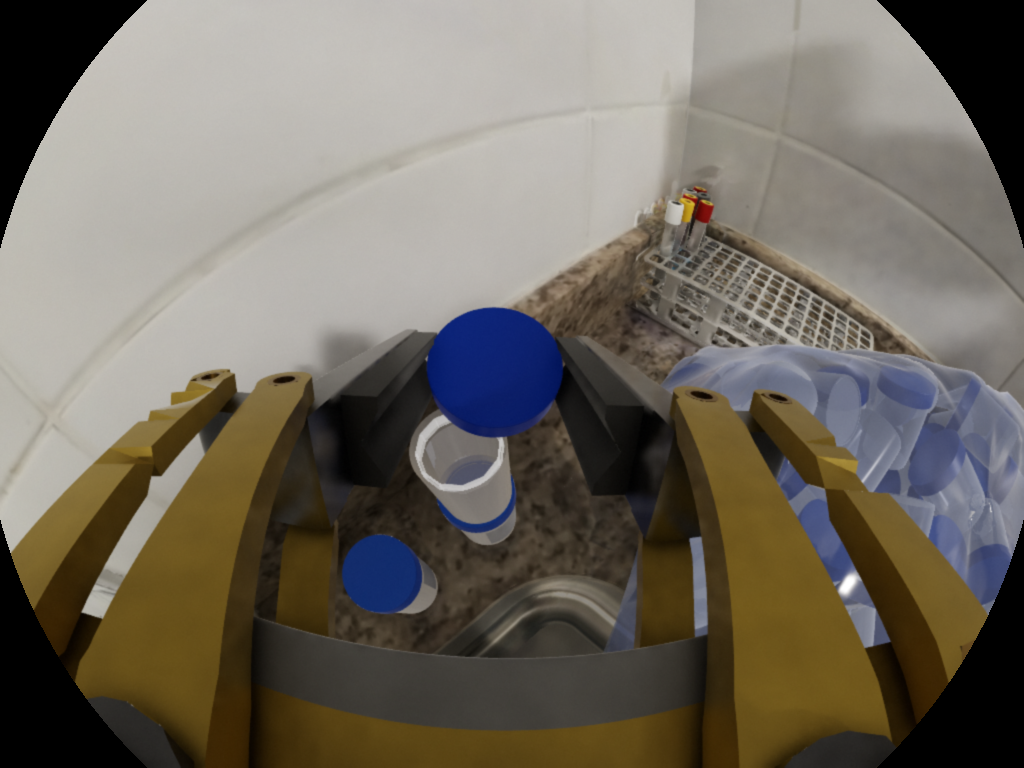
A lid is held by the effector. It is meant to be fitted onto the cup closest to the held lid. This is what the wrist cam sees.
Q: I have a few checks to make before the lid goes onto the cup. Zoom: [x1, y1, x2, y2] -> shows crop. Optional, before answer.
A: [430, 300, 700, 570]
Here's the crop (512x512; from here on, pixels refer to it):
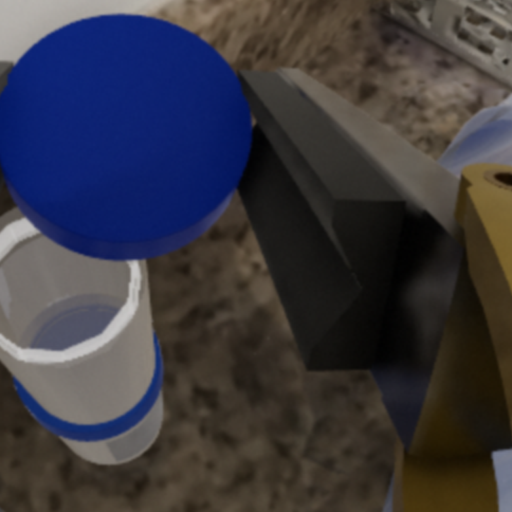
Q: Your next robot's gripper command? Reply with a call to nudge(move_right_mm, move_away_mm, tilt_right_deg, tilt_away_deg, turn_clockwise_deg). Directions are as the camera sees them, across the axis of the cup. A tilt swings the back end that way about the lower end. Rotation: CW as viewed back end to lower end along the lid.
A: nudge(-21.3, -0.3, -4, 15, 0)
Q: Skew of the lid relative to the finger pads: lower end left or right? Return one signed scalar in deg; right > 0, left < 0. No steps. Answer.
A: -1
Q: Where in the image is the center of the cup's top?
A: [53, 278]
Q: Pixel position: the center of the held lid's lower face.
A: [122, 143]
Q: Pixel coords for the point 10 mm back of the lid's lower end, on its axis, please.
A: [123, 117]
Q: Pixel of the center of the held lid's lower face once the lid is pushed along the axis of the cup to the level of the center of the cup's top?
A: [141, 251]
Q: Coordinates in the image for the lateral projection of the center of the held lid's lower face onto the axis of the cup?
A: [12, 175]
